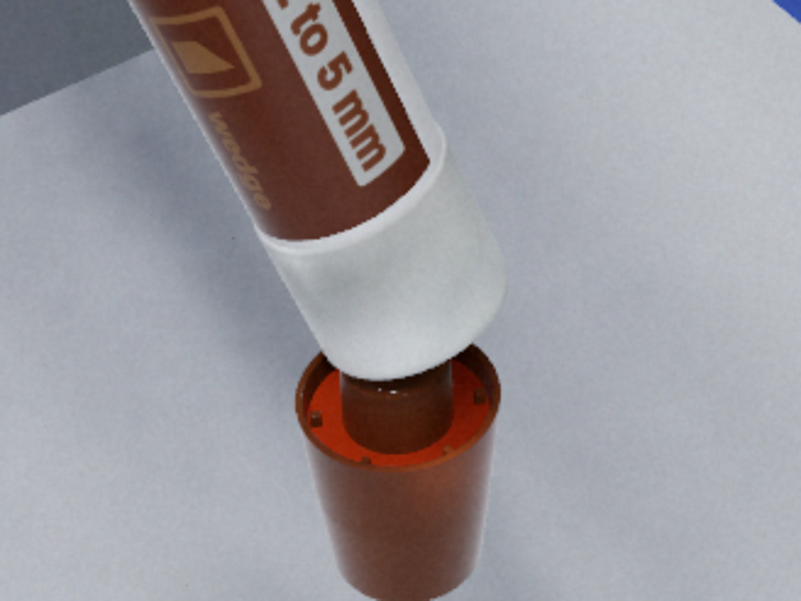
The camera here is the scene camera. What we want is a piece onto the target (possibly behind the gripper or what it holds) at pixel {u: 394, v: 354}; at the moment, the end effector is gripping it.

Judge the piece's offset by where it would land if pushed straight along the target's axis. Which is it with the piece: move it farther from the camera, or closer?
Move it closer to the camera, 1.5 mm.
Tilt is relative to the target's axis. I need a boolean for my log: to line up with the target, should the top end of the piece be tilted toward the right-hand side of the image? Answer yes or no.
yes
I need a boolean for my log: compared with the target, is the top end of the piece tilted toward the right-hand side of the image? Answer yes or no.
no
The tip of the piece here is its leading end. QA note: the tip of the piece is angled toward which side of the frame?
Right
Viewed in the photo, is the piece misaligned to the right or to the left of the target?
Right
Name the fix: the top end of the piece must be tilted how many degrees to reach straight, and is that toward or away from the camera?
5 degrees toward the camera
